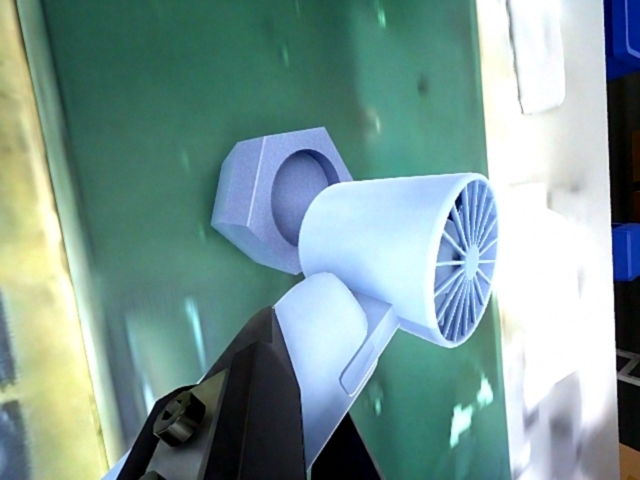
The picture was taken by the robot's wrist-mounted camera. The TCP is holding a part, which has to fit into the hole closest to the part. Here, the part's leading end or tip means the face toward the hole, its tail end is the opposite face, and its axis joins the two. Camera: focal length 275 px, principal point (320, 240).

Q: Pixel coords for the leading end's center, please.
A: (342, 240)
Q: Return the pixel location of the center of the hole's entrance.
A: (311, 200)
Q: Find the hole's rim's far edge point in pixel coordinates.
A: (341, 205)
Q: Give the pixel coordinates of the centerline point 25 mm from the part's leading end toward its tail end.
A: (388, 248)
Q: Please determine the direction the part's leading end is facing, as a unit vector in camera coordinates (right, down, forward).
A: [-0.67, -0.12, 0.73]
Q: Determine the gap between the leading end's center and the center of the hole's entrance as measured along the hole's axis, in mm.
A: 36.2
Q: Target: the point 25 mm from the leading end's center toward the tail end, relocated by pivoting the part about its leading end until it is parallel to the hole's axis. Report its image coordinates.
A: (391, 248)
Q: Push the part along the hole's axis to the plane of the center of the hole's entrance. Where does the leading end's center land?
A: (290, 232)
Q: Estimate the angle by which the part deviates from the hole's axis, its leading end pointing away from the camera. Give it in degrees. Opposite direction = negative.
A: +5
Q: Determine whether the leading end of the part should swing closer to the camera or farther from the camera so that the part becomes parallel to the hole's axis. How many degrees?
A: 5 deg closer
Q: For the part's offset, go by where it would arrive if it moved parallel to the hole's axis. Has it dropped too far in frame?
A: Yes
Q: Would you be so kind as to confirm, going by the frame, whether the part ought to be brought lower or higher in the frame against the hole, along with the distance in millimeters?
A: Higher, 18.7 mm
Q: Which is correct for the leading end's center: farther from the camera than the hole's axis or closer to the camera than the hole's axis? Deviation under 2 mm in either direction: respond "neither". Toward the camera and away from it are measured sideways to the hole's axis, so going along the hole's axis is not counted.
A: Closer
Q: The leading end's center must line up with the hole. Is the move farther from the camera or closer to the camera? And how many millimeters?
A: 13.5 mm farther
